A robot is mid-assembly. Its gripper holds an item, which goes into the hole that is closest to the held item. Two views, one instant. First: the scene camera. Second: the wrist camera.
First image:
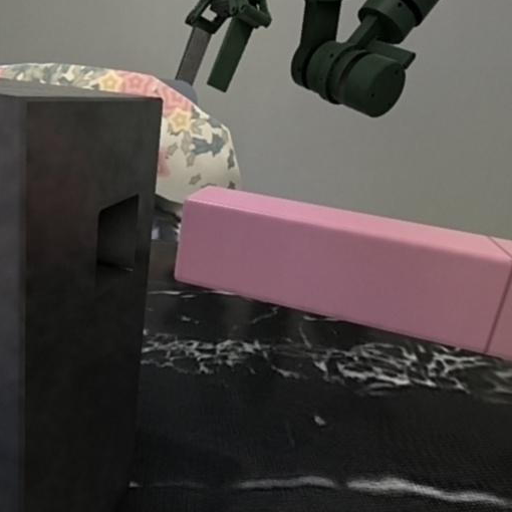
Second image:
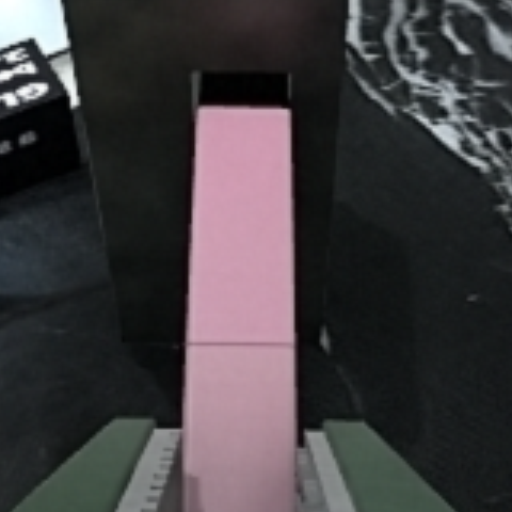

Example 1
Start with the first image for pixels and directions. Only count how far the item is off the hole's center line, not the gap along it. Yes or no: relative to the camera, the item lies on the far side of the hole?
No
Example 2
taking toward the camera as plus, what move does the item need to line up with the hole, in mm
-1.0 mm
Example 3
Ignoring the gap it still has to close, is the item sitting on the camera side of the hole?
Yes
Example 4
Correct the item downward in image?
Yes
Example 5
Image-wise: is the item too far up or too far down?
Too far up
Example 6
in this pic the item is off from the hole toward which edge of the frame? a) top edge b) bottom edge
a
